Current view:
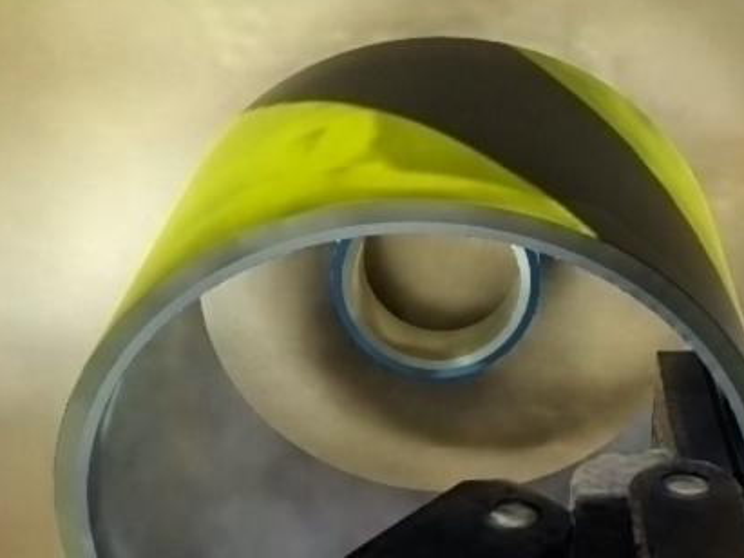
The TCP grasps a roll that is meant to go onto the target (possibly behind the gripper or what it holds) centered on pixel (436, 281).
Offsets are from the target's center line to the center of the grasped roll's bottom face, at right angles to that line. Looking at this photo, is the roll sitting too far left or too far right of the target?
It's sitting too far right.
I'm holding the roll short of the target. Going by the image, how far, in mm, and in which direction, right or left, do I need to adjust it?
2 mm, left
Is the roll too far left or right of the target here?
right
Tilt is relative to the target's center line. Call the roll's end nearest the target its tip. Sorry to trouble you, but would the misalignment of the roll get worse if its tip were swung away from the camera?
No
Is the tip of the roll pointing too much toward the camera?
Yes
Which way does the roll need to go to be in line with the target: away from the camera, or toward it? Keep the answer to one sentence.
It needs to go away from the camera.
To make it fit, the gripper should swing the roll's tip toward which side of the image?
Right
